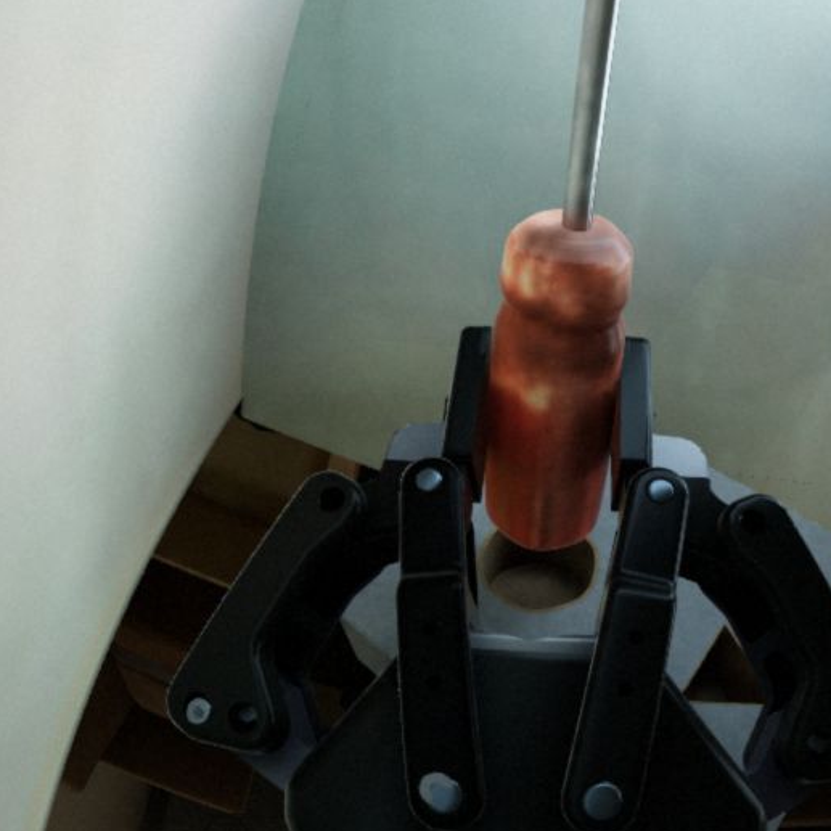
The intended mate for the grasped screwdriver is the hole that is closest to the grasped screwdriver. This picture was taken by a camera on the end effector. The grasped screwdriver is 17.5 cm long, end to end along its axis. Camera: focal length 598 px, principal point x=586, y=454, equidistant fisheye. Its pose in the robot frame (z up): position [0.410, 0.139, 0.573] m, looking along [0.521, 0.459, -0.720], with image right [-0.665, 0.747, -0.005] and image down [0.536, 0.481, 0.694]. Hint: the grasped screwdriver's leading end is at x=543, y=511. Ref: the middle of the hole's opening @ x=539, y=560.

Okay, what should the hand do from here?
It's lined up and straight, so slide it straight in.

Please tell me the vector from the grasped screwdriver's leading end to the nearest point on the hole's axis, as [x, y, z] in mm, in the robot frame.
[0.1, -0.1, 0.4]

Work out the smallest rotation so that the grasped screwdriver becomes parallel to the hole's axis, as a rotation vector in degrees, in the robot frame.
[1, -1, 1]

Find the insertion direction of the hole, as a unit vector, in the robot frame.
[0.81, 0.58, 0.00]
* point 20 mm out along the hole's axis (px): x=541, y=521
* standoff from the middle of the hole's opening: 24.2 mm
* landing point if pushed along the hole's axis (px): x=539, y=560
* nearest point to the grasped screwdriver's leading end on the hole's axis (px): x=542, y=512
